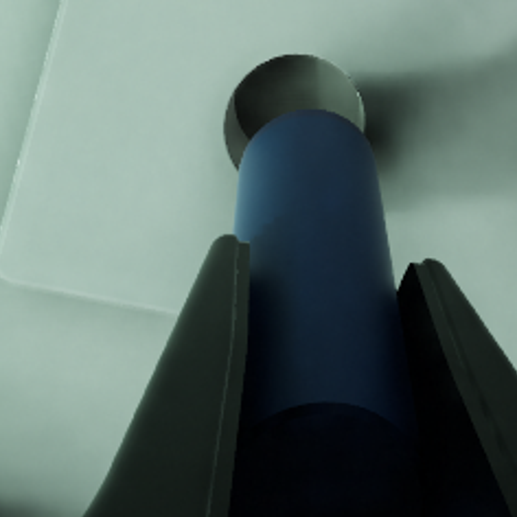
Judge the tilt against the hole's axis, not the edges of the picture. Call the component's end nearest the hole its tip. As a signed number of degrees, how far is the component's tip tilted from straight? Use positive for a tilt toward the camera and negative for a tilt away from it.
+9.5°
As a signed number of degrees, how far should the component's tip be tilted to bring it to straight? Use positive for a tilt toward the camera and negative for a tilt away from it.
-9.5°
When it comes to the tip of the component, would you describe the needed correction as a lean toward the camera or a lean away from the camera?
Away
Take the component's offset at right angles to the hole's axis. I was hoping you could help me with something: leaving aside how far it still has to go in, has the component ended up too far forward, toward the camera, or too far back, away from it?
back
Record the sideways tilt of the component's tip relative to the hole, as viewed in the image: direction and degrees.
Left, 2.3°
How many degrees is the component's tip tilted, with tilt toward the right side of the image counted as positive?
-2.3°
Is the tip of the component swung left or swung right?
It's swung left.
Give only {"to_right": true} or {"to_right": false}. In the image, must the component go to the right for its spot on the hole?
{"to_right": false}
